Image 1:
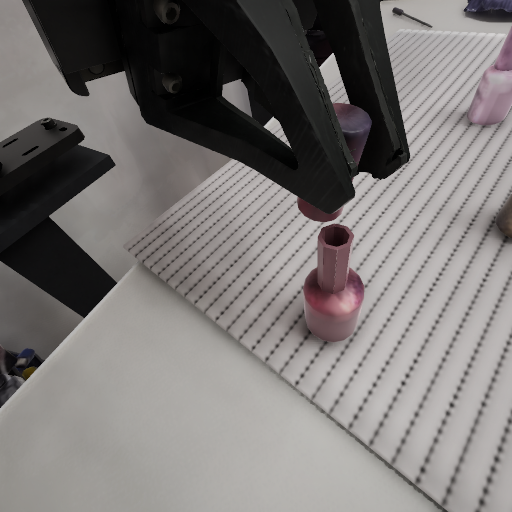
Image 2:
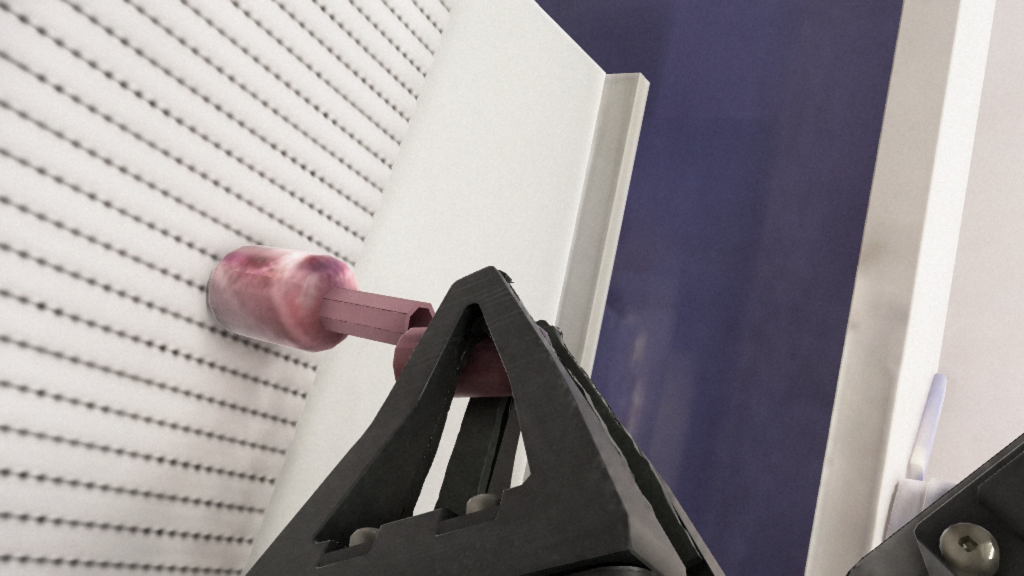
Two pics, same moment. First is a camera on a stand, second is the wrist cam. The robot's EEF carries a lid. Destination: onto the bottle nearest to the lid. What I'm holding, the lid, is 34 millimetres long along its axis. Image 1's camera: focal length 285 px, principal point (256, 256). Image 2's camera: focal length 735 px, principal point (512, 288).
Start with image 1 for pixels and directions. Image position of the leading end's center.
(319, 206)

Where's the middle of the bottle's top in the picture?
(335, 236)

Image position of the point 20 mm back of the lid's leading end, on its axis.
(332, 159)

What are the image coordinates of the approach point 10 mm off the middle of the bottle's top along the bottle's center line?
(337, 215)

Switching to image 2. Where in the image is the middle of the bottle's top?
(420, 325)

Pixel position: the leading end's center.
(414, 362)

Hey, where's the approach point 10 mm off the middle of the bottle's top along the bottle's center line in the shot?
(452, 331)

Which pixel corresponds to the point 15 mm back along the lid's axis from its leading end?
(466, 361)

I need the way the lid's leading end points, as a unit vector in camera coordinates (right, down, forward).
[-0.84, 0.07, 0.54]

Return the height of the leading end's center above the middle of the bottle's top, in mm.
5.9

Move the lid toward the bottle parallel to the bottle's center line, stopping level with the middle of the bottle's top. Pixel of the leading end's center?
(395, 358)

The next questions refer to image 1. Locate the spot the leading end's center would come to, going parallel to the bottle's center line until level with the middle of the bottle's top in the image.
(319, 217)

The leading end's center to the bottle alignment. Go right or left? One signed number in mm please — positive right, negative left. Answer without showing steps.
6.1

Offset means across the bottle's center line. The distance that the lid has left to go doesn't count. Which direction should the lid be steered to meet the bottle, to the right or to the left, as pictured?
It should be steered to the right.

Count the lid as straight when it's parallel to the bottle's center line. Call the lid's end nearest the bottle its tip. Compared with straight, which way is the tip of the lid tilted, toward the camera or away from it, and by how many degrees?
Away from the camera, 3°

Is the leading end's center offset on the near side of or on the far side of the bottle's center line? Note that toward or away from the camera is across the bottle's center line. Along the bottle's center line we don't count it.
far side

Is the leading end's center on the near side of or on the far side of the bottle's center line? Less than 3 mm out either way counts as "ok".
far side

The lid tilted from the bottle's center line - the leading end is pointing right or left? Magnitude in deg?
11 degrees left

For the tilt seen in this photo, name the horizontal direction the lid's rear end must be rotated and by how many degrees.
Left, 11°

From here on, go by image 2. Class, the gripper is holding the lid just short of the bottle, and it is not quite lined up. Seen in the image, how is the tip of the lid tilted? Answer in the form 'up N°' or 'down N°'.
down 11°

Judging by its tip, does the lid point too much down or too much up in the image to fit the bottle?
down

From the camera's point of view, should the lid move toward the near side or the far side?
Toward the far side.

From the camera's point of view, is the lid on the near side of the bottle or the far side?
The near side.
